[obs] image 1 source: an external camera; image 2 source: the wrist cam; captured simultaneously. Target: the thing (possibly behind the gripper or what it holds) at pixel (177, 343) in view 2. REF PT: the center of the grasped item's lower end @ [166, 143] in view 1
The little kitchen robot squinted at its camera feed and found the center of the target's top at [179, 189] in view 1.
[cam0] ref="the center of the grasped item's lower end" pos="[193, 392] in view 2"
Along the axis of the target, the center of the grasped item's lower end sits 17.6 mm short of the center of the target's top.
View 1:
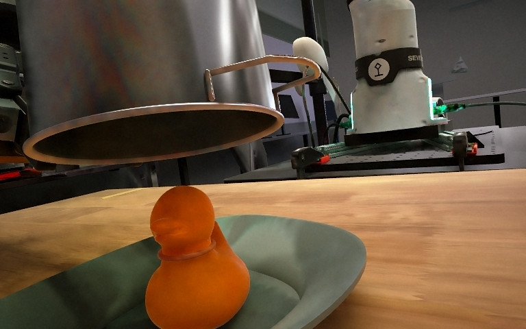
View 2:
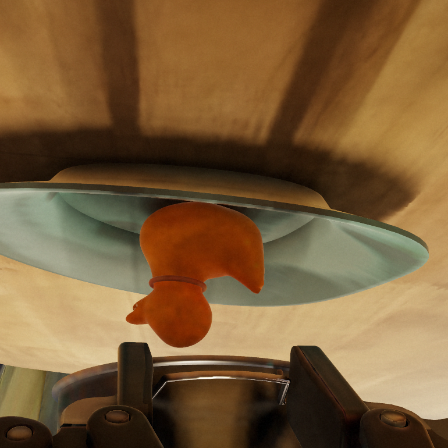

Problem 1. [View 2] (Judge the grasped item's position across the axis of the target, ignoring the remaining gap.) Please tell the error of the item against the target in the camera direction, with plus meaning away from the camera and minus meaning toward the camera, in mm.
-9.6 mm
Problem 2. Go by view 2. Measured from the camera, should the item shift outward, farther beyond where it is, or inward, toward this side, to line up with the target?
Outward
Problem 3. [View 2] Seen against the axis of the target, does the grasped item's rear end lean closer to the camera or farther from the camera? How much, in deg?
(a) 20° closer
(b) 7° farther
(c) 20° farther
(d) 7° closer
d
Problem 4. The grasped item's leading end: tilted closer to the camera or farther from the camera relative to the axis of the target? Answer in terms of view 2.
farther
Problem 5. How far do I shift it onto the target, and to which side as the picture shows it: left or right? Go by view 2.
6.8 mm to the left
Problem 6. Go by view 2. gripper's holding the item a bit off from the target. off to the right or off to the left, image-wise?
to the right
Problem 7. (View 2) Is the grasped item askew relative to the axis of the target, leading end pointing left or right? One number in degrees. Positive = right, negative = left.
-8
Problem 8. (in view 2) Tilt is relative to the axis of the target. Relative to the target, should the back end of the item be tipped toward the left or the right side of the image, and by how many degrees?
Toward the left side, 8 degrees
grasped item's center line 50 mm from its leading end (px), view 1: [149, 25]
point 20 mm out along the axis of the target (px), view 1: [171, 136]
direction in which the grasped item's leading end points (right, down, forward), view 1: [0.17, 0.98, -0.08]
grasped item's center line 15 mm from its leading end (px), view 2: [195, 438]
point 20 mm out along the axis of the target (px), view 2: [172, 400]
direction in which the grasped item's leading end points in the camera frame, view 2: [0.01, -0.88, 0.47]
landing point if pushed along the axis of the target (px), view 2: [197, 341]
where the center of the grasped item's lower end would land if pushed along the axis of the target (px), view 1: [173, 186]
